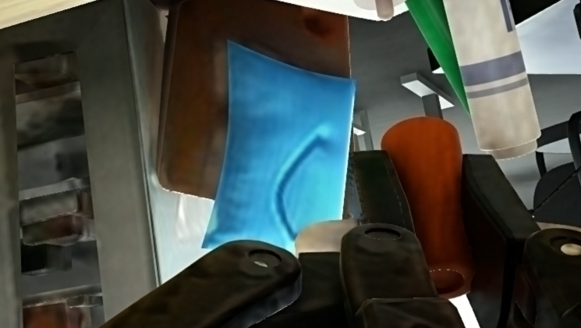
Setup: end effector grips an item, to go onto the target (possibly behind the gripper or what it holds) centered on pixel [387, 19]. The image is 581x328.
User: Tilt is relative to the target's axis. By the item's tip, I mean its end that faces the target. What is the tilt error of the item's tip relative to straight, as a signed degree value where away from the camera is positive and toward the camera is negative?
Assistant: +28°
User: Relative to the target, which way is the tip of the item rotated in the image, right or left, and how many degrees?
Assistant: Right, 2 degrees
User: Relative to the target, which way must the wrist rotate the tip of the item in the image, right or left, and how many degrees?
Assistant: Left, 2 degrees
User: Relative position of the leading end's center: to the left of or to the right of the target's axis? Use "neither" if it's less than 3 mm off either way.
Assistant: neither
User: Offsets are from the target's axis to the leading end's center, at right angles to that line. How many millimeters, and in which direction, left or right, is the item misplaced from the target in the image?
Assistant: 2 mm, right
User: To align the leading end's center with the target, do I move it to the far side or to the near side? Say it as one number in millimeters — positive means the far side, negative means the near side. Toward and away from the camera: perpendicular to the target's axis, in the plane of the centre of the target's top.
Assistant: -5
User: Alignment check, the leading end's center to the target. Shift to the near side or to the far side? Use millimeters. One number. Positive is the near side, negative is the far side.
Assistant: 5
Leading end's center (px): (419, 141)
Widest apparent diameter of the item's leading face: 79 px
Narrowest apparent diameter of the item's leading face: 49 px
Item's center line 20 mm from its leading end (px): (431, 222)
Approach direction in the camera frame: [-0.15, -0.97, 0.20]
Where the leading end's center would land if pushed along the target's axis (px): (396, 25)
